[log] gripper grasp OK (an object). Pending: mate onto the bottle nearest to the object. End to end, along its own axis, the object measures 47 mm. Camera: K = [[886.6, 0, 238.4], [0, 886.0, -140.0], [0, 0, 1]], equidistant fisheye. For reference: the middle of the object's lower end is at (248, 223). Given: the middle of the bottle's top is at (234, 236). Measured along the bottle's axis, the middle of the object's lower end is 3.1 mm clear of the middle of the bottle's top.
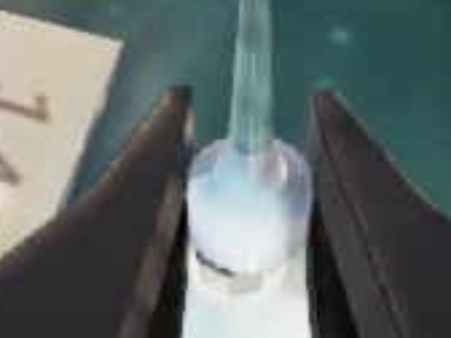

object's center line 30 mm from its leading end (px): (252, 72)
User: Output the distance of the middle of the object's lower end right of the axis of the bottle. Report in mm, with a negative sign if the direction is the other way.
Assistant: 2
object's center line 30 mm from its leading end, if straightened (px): (247, 96)
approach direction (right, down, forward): [0.01, 0.77, 0.64]
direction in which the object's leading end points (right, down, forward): [-0.01, 0.83, 0.55]
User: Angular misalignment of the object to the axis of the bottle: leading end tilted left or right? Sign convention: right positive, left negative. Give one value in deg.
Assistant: -1
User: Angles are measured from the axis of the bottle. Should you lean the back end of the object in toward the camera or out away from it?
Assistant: toward
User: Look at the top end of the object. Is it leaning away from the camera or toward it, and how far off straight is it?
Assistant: Away from the camera, 6 degrees
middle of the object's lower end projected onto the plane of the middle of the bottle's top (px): (248, 233)
